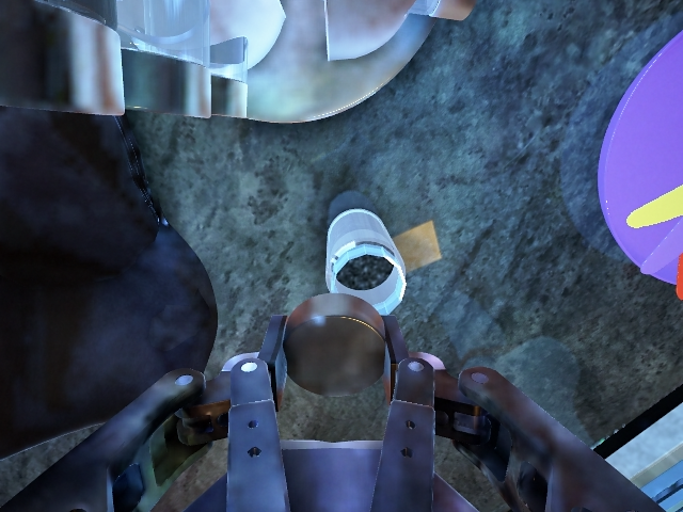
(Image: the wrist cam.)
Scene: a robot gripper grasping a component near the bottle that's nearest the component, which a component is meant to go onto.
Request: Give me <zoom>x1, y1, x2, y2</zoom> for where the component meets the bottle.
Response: <zoom>200, 170, 420, 390</zoom>
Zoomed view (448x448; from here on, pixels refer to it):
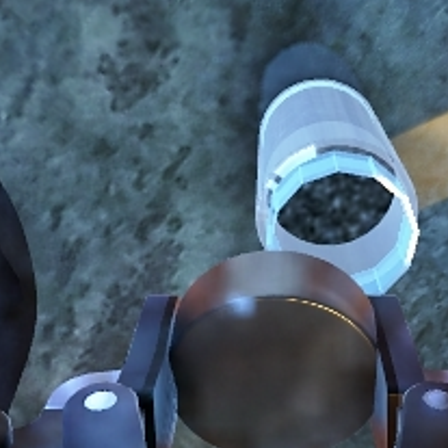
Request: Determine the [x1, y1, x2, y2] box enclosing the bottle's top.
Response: [266, 166, 417, 305]
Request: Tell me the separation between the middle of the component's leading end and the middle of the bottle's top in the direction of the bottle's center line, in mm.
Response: 26.9
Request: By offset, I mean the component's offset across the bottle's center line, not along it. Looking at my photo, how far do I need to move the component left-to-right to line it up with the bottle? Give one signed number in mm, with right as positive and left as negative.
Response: +17.5 mm
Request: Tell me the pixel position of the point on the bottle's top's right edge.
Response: (417, 229)
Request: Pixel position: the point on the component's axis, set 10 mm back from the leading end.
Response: (275, 365)
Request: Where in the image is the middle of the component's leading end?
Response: (275, 332)
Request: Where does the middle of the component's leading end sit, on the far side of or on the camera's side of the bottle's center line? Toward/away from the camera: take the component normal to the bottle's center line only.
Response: Far side
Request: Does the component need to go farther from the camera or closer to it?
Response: Closer to the camera, by 7.9 mm.
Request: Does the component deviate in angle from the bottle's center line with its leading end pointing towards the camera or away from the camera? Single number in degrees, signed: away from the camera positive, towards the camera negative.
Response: -8
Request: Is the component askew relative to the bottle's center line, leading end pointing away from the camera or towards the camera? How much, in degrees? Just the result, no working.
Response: 8 degrees towards
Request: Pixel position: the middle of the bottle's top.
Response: (342, 238)
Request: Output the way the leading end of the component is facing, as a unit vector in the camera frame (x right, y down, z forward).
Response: [-0.01, -0.46, 0.89]
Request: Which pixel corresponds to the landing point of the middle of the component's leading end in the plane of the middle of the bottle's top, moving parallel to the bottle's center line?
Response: (274, 275)
